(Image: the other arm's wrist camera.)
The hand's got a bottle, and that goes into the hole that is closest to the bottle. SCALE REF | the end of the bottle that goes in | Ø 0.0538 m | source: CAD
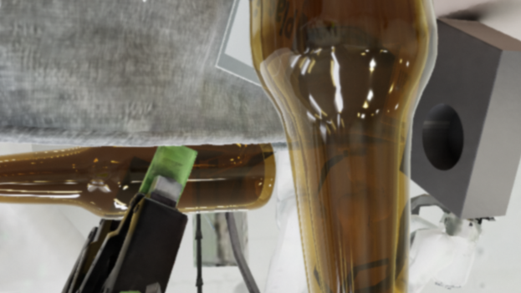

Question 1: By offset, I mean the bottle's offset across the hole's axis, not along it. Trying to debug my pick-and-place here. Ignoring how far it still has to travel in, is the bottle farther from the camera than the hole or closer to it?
Closer
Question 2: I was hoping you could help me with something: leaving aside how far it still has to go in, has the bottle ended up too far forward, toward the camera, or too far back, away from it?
forward
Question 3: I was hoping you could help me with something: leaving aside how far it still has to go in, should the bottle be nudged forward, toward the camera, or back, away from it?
back
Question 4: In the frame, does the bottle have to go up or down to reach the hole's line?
It has to go up in the frame.
